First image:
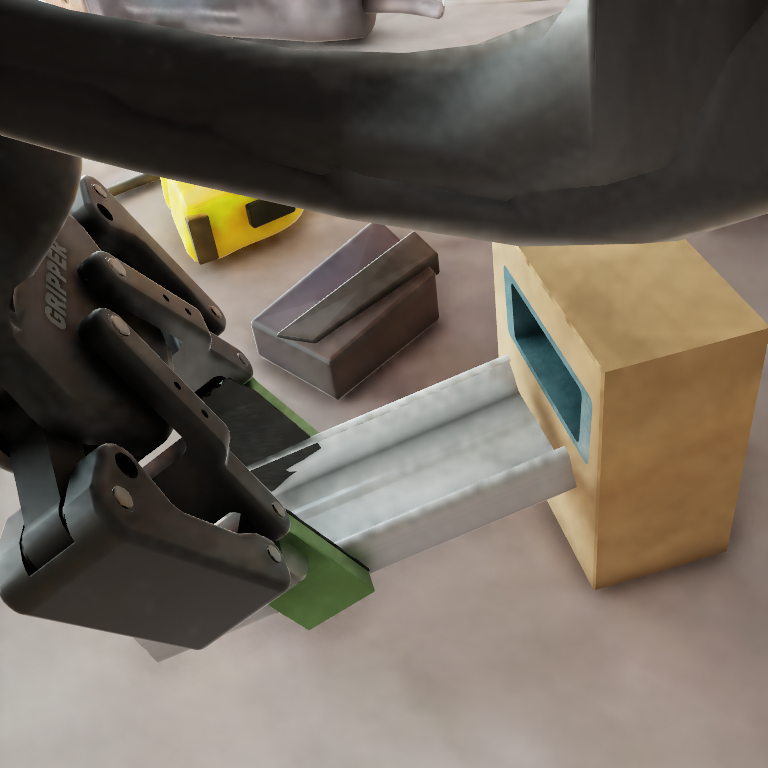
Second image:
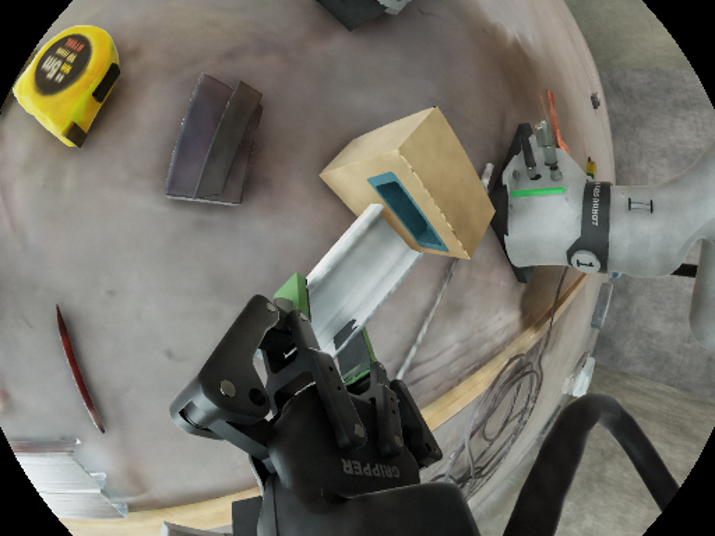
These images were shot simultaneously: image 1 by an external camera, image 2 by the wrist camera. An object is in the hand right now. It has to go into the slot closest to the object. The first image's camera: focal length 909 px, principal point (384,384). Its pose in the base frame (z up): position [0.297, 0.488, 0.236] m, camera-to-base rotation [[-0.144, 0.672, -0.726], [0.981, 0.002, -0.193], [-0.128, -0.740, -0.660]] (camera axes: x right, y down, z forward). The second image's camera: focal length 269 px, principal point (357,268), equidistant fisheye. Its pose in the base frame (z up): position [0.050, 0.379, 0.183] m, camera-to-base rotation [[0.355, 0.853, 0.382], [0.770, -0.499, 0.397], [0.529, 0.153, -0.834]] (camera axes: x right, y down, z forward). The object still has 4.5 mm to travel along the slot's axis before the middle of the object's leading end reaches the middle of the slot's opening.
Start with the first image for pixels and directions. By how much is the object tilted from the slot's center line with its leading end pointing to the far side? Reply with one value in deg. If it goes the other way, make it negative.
-7
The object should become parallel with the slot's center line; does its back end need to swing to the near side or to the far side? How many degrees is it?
near side, 7°
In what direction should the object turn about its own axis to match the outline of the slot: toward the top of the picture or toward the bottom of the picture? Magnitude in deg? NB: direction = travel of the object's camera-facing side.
down, 3°
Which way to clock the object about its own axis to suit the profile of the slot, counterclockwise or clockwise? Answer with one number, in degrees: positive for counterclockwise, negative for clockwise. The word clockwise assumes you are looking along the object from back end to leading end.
-3
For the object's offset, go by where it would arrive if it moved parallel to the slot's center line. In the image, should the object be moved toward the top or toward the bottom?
Top
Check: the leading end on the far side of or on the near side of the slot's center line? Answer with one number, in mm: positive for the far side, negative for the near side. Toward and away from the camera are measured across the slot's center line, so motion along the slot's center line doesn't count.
4.1
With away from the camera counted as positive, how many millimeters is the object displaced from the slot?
4.1 mm
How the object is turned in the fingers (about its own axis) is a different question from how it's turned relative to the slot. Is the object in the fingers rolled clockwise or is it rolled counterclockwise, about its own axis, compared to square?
counterclockwise
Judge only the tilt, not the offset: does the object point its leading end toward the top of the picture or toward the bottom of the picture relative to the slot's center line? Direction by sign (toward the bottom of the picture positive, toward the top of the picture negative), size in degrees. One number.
-8
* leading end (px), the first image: (540,418)
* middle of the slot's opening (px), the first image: (544,360)
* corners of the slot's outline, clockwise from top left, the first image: (511,281), (581,391), (580,448), (513,335)
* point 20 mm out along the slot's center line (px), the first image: (478,378)
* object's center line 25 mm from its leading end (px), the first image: (462,451)
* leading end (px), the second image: (398,229)
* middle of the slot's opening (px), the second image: (409,215)
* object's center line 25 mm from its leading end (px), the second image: (373,257)
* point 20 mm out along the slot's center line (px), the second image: (392,240)
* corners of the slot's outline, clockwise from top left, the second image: (373,185), (396,181), (442,245), (419,242)
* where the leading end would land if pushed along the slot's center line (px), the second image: (401,224)
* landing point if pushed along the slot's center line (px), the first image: (555,414)
